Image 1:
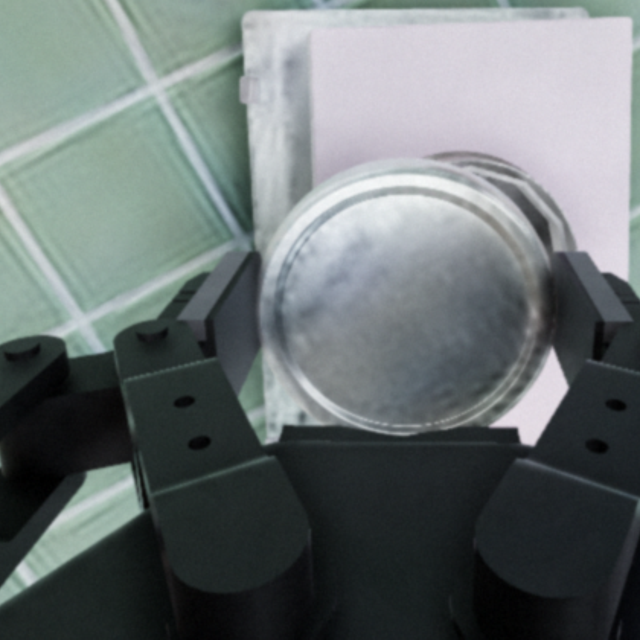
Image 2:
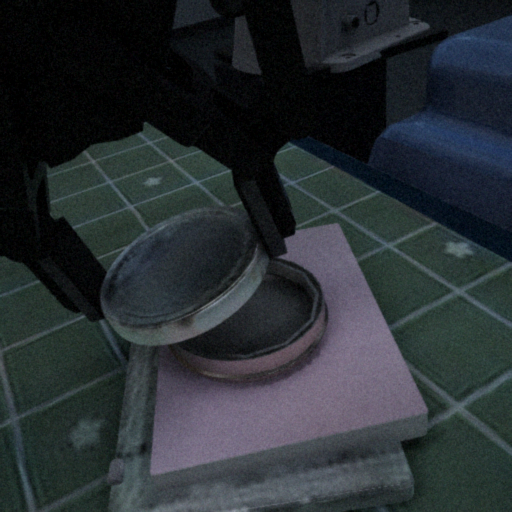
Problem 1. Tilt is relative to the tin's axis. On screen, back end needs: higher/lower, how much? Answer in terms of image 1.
Higher, 3°
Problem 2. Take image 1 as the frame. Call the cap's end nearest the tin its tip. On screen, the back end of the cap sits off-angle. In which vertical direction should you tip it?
Up
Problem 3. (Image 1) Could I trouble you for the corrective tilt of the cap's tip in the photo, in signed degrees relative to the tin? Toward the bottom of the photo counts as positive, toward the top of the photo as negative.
+3°
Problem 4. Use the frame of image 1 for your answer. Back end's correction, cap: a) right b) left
a
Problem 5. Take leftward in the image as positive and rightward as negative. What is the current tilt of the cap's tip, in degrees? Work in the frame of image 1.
-13°
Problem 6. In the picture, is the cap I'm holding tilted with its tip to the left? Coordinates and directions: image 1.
No
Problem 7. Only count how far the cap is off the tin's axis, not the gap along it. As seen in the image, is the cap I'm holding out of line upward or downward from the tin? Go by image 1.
upward
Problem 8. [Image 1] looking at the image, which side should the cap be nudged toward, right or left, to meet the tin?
right
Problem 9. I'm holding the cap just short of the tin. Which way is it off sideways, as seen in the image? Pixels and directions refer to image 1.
Left.
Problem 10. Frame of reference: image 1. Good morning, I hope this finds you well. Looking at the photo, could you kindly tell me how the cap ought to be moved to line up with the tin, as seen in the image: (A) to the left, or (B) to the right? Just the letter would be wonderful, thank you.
B
